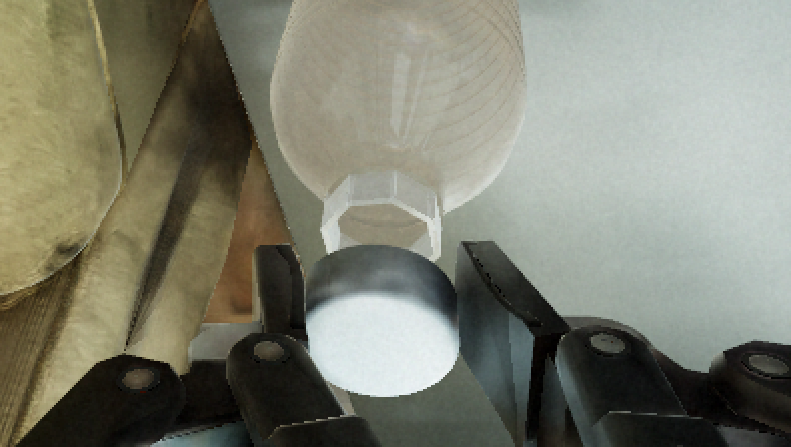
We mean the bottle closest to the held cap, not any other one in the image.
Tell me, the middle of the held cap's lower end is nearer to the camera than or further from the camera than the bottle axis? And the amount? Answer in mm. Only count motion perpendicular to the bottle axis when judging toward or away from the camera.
further, 3 mm
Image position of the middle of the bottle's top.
[380, 242]
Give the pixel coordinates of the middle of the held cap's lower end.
[377, 298]
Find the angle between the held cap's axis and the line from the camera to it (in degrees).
46 deg
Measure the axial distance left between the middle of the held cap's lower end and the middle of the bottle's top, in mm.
13 mm
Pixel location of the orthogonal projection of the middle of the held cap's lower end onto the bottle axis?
[376, 288]
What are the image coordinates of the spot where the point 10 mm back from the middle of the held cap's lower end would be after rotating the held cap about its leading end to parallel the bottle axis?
[374, 337]
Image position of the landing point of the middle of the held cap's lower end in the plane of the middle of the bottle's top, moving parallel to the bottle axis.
[380, 252]
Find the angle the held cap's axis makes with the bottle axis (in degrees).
1 deg
